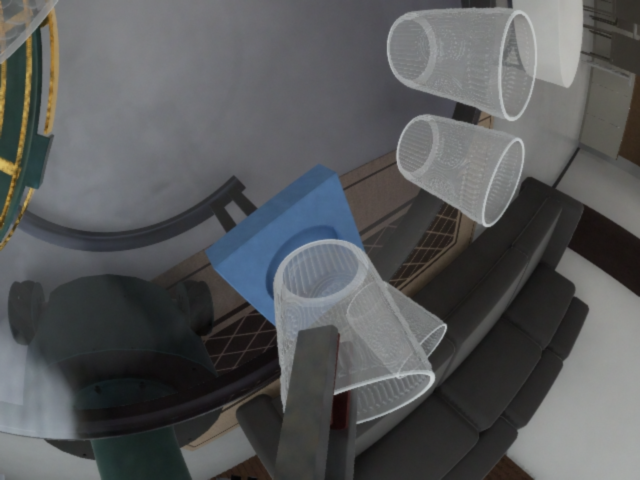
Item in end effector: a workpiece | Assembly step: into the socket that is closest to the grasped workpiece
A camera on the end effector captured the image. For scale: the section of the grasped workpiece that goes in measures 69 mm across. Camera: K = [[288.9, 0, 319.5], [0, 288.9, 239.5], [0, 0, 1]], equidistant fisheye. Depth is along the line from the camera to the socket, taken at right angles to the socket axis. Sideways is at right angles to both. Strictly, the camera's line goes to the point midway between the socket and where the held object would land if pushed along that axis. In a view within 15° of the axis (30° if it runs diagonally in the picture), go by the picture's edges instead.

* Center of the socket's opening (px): (308, 268)
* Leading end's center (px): (321, 273)
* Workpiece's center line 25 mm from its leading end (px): (330, 301)
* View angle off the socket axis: 50°
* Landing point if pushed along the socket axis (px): (305, 258)
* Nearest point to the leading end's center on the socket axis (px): (324, 283)

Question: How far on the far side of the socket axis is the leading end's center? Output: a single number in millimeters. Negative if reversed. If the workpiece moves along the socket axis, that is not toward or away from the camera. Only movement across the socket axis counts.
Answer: -10.8

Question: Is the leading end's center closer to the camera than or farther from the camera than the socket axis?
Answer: Closer

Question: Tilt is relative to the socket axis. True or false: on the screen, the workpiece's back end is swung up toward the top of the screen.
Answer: False

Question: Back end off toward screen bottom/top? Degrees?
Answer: Toward screen bottom, 21°

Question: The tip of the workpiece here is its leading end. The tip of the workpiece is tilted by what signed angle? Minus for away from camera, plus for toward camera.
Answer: -8°

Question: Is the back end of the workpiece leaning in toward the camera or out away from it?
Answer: toward
